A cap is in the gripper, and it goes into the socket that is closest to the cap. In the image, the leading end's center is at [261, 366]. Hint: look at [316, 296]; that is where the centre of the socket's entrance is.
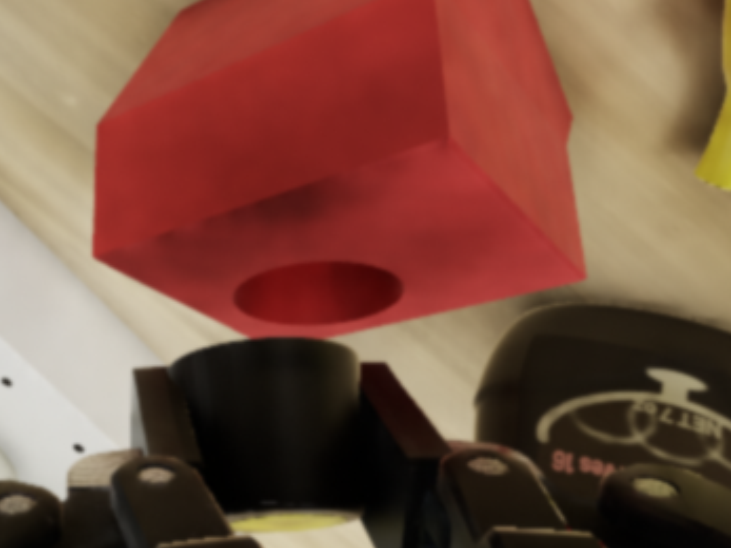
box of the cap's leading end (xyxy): [167, 335, 358, 391]
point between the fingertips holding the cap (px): [254, 417]
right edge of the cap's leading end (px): [358, 357]
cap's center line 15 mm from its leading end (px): [268, 453]
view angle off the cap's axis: 74 deg
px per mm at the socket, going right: 4.9
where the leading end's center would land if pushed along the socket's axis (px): [256, 221]
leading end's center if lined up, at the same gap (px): [323, 421]
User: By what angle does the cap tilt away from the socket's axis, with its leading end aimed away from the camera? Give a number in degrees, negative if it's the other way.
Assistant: -2
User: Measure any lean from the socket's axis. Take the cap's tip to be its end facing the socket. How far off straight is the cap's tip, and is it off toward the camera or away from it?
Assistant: 2°, toward the camera
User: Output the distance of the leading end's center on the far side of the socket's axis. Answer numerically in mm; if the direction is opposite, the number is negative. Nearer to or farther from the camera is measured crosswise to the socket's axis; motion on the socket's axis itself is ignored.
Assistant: -36
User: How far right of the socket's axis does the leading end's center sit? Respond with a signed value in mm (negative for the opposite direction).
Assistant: -11
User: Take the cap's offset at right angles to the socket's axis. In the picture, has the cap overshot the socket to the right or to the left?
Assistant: It has overshot to the left.
